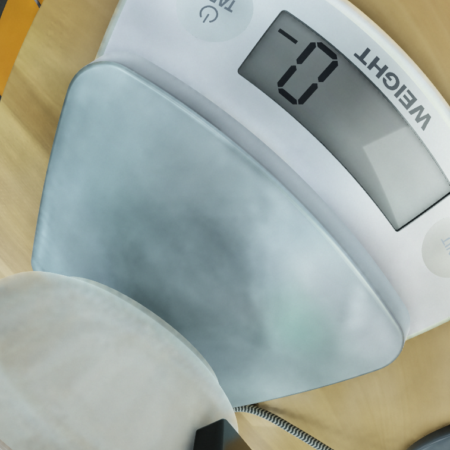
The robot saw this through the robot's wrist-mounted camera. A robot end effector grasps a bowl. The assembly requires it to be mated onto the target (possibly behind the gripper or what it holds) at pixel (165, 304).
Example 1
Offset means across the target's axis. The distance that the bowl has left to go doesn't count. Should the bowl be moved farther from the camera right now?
No
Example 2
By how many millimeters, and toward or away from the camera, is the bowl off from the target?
9.4 mm away from the camera.
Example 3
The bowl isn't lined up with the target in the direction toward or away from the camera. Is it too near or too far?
Too far
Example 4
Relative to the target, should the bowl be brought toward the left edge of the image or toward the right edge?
It should be brought toward the right edge.
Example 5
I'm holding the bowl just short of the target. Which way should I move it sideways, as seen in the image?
Right.
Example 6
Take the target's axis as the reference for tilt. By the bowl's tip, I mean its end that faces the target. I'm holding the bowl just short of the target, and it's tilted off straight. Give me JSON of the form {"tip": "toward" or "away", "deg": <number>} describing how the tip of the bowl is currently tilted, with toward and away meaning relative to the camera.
{"tip": "toward", "deg": 7}
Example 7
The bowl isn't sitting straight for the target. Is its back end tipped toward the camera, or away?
Away
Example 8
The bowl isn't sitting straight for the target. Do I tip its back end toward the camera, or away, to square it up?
Toward
